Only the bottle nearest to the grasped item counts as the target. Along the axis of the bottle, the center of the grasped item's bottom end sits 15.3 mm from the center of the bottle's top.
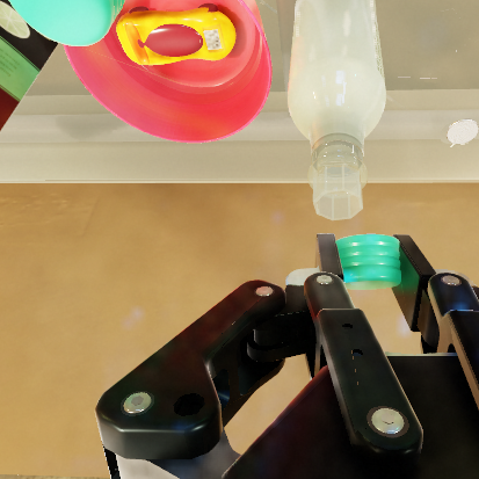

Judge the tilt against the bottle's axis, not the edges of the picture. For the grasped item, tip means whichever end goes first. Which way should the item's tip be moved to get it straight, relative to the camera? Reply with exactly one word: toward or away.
away
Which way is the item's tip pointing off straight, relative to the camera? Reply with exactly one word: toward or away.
toward
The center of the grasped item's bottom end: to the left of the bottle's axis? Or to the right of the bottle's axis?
Right
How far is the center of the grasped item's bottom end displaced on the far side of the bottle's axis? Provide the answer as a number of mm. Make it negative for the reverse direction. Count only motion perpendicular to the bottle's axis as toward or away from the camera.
+5
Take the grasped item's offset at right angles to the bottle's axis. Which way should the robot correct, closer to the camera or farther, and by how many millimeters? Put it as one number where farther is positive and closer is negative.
-5 mm
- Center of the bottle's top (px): (338, 205)
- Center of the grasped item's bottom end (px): (365, 242)
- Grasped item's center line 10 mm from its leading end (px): (366, 267)
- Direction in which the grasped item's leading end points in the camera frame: [-0.01, -0.97, 0.26]
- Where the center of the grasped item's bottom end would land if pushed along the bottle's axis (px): (363, 211)
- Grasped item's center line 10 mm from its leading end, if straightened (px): (366, 264)
